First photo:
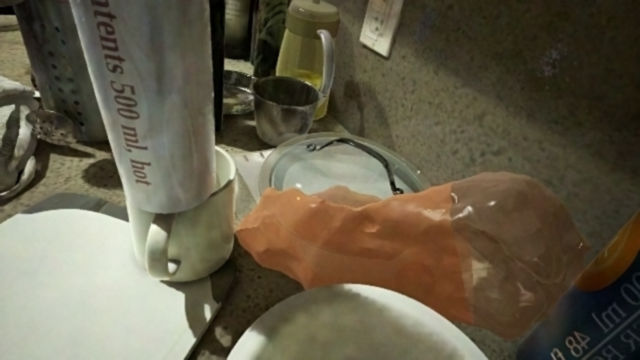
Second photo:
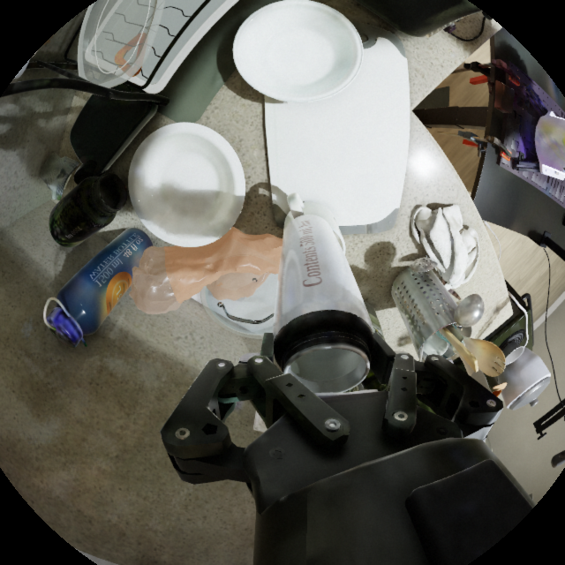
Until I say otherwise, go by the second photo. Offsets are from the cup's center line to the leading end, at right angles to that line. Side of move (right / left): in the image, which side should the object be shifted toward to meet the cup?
Right
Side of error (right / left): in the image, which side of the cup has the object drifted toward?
Left
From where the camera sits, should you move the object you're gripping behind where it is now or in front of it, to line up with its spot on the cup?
Behind
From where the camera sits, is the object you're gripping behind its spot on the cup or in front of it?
In front
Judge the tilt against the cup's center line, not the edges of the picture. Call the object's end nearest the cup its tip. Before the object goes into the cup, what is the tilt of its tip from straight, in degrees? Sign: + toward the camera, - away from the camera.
-4°
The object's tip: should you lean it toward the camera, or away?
toward
